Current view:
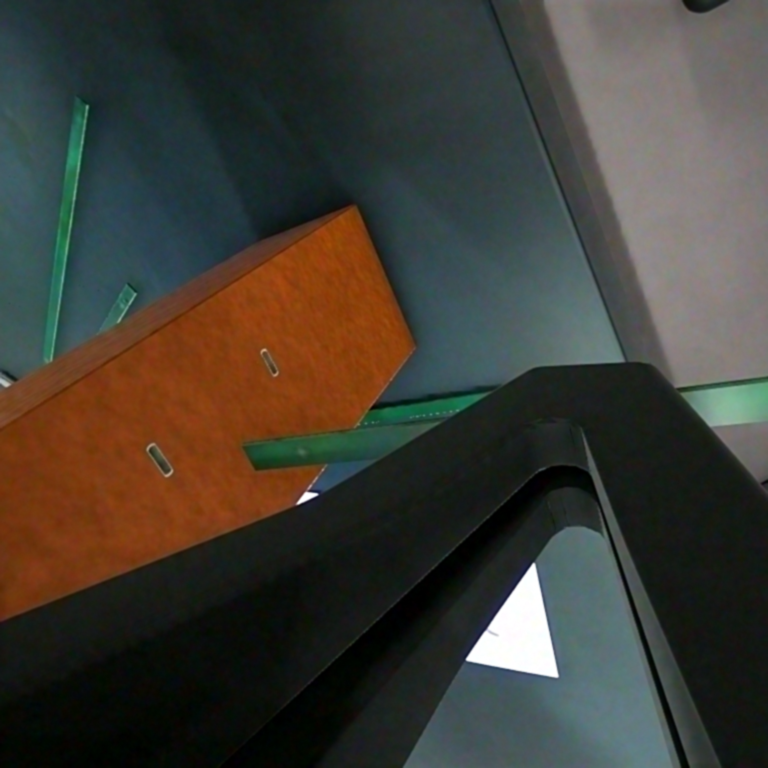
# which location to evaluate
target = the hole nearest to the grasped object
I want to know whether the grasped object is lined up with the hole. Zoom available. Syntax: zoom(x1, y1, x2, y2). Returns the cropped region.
zoom(80, 290, 420, 630)
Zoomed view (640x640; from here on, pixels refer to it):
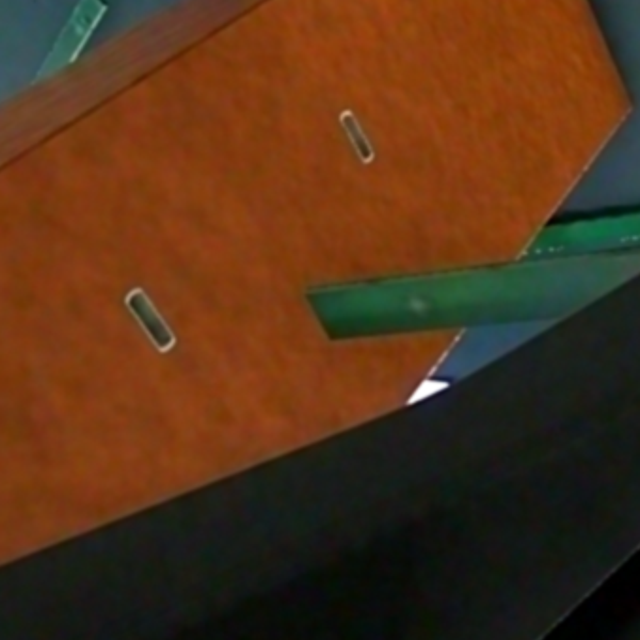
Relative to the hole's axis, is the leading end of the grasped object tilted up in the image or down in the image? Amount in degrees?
down, 1.4°
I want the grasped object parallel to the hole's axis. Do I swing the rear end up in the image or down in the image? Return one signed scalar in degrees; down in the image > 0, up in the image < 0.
1.4
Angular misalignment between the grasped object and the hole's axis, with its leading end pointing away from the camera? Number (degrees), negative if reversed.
-9.4
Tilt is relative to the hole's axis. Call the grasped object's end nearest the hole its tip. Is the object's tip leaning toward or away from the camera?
It's leaning toward the camera.
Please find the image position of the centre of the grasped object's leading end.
(320, 313)
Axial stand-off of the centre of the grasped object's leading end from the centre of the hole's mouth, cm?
2.26 cm
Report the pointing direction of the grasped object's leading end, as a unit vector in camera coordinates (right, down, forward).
[-0.90, 0.14, 0.40]
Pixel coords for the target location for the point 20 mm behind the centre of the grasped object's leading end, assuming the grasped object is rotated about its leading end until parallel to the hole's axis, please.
(521, 297)
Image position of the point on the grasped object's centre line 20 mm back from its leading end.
(544, 288)
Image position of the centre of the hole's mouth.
(150, 320)
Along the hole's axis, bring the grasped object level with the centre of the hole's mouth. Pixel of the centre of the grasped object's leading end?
(149, 327)
